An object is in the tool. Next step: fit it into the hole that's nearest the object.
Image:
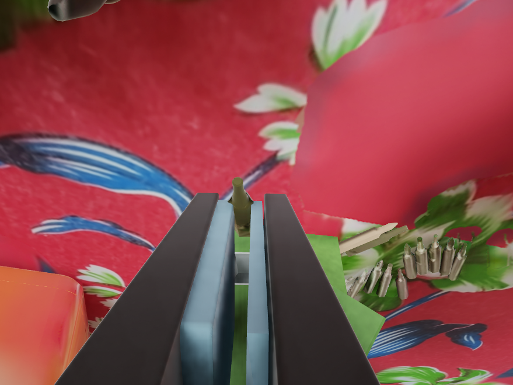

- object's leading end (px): (244, 229)
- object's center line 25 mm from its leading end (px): (237, 181)
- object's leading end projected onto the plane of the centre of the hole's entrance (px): (247, 254)
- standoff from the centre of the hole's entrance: 14.9 mm
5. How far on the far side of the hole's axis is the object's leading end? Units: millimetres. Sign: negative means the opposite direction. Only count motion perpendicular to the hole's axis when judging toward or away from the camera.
+3.7
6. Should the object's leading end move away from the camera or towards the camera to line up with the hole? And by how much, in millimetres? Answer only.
towards, 3.7 mm
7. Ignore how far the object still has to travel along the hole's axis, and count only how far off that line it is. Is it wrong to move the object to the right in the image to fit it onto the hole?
Yes
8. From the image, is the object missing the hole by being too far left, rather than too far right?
No
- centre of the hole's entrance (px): (245, 268)
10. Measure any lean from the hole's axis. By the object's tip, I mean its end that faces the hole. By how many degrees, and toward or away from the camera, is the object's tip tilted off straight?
7.8 degrees, away from the camera.
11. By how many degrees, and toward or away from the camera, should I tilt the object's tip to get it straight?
7.8 degrees, toward the camera.
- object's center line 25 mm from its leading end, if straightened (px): (238, 162)
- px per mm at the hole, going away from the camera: 3.7
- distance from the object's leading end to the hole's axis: 3.8 mm
